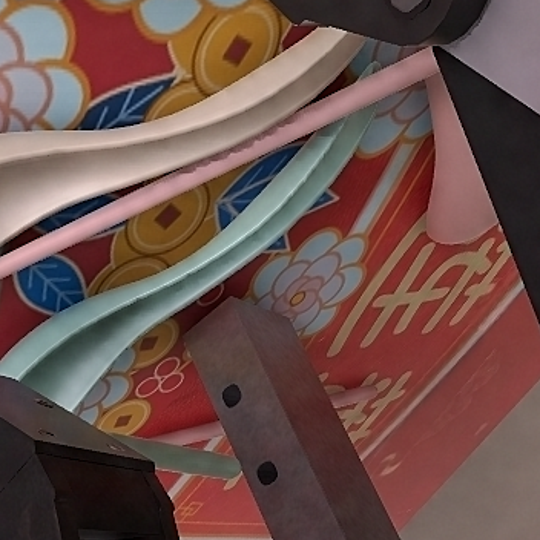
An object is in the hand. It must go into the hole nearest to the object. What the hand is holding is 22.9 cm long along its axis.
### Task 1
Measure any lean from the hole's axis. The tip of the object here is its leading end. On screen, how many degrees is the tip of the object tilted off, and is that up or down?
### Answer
3°, down
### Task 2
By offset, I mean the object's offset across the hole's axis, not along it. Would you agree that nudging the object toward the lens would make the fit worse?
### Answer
Yes
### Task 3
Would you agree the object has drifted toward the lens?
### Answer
Yes
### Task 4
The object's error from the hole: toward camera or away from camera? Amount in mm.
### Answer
Toward camera, 2.8 mm.
